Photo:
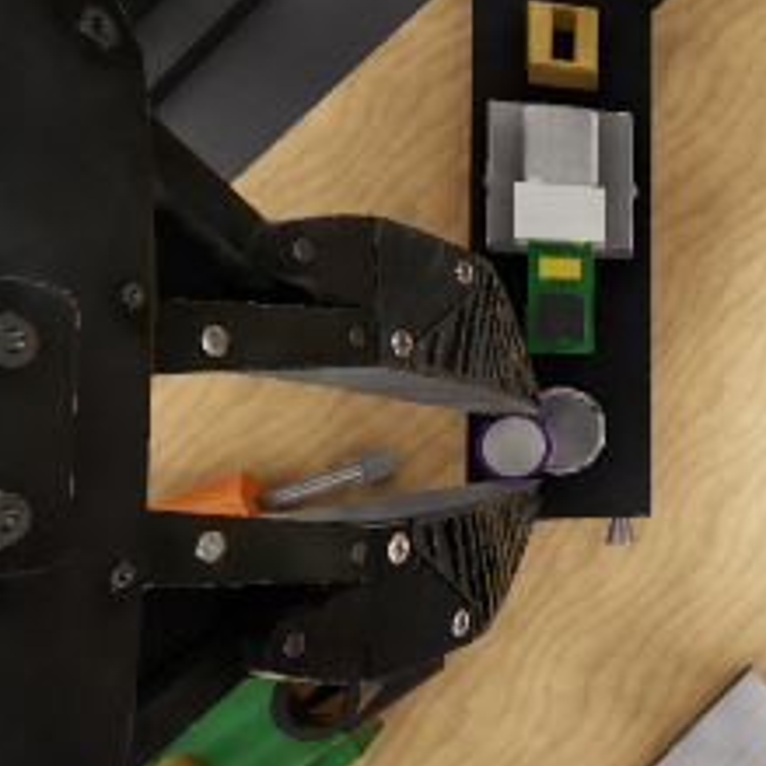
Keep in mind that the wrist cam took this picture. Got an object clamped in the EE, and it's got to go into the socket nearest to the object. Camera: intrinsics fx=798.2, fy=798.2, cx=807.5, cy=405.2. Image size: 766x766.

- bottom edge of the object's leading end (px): (517, 481)
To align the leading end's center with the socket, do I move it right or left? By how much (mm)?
right, 10.5 mm
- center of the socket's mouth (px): (560, 430)
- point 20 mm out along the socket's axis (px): (557, 429)
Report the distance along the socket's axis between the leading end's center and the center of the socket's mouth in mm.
Can't tell exactly when looking along the axis: roughly 0 to 7 mm. A look from the side would settle it.
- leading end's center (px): (517, 447)
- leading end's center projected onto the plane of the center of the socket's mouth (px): (518, 446)
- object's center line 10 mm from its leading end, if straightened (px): (514, 447)
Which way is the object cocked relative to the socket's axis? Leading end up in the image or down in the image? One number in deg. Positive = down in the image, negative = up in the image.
1
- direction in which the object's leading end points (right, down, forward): [-0.27, 0.06, 0.96]
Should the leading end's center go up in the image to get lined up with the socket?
yes
